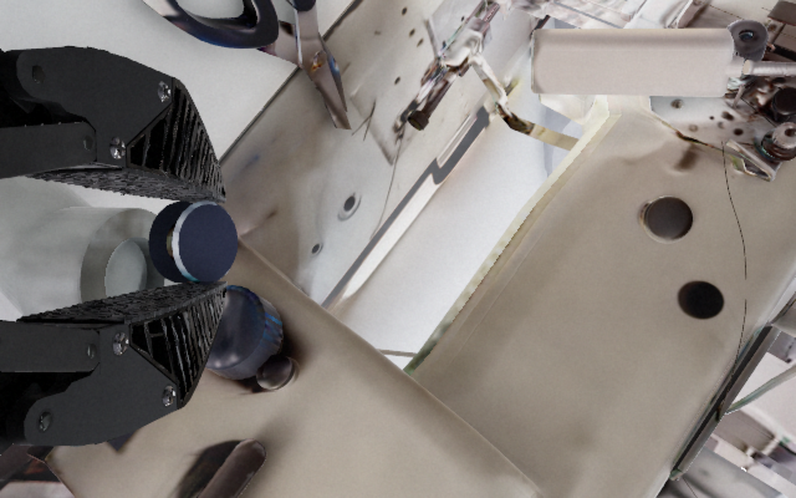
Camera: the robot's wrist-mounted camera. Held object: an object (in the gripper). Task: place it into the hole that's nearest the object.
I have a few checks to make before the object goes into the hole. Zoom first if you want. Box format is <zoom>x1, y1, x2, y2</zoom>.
<zoom>30, 90, 320, 380</zoom>
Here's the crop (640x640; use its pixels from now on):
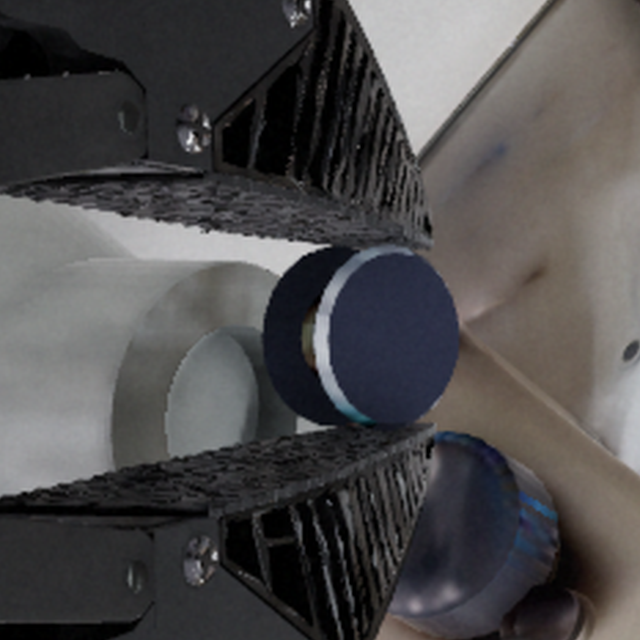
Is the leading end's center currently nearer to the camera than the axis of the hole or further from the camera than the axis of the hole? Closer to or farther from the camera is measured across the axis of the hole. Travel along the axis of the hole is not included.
Nearer
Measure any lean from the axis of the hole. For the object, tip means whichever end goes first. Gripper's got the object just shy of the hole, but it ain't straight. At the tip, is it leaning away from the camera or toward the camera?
Away
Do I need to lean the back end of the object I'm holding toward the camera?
No.
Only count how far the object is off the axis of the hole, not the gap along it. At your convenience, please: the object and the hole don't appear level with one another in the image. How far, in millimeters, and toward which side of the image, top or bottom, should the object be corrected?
Toward the bottom, 12.2 mm
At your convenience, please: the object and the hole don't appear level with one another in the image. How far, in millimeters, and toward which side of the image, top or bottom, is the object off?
Toward the top, 12.2 mm
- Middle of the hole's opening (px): [236, 415]
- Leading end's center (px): [333, 336]
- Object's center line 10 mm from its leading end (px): [381, 338]
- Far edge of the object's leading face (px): [403, 342]
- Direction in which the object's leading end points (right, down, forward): [-0.85, -0.03, 0.52]
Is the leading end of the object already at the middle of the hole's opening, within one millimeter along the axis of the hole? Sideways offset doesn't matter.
No
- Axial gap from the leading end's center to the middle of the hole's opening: 18.8 mm
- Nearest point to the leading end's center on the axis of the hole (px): [339, 421]
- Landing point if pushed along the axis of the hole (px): [228, 332]
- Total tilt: 11°
